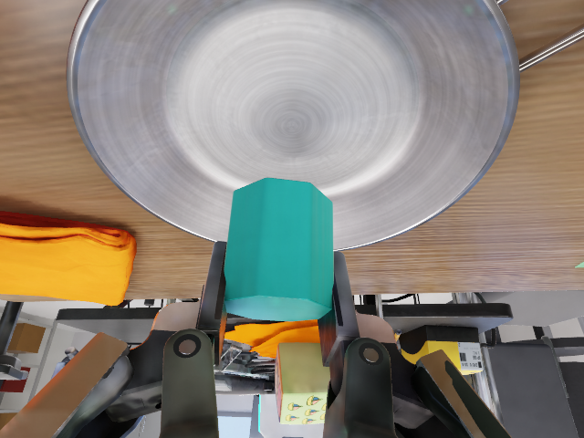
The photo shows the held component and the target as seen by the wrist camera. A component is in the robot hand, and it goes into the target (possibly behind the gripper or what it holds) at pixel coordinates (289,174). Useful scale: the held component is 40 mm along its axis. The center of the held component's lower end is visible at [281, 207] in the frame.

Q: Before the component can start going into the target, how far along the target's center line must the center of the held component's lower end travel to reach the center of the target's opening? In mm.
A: 6.7 mm
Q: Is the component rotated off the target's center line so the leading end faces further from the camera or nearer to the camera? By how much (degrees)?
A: Nearer, 3.0 degrees
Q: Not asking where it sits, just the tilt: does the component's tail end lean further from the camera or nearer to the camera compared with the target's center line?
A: Further
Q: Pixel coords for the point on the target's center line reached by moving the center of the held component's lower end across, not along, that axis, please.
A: [289, 189]
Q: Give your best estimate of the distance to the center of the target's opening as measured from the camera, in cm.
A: 11.9 cm
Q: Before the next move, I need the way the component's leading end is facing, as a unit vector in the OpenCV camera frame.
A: [0.04, -0.94, 0.35]
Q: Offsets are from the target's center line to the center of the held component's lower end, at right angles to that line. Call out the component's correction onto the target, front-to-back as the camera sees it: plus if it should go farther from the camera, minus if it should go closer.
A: -11.6 mm
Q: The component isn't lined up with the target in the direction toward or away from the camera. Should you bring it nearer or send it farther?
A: Nearer
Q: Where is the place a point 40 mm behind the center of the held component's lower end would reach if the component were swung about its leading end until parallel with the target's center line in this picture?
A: [278, 308]
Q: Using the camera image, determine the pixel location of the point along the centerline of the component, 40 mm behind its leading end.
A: [276, 310]
